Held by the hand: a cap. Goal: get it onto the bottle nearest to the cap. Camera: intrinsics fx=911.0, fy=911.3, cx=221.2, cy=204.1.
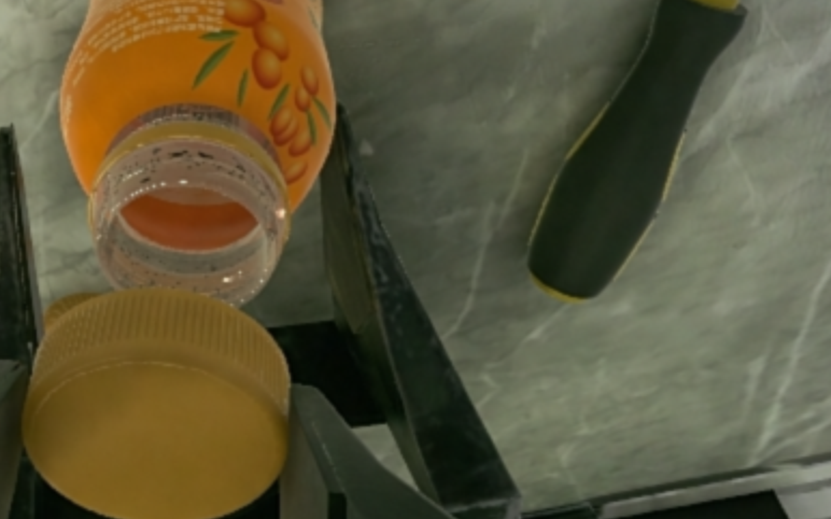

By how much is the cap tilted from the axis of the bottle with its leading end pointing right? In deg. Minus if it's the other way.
1
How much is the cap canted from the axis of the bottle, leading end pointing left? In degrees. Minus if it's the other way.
-1
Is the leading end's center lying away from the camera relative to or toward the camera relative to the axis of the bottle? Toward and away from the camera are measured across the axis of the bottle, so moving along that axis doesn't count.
toward
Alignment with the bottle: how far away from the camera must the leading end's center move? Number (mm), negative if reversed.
1.9
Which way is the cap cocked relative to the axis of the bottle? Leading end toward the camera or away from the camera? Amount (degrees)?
away, 1°
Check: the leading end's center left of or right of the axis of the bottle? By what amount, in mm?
left, 2.2 mm
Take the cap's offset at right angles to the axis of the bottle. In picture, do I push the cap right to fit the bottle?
Yes
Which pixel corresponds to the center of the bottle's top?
[186, 253]
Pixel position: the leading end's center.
[161, 383]
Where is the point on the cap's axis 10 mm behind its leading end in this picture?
[156, 432]
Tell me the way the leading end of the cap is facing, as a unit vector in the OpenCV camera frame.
[0.04, -0.59, 0.81]
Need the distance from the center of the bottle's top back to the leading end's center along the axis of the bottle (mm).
34.5 mm
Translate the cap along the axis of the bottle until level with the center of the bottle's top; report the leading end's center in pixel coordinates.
[175, 245]
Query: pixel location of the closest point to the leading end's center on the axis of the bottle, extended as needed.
[175, 392]
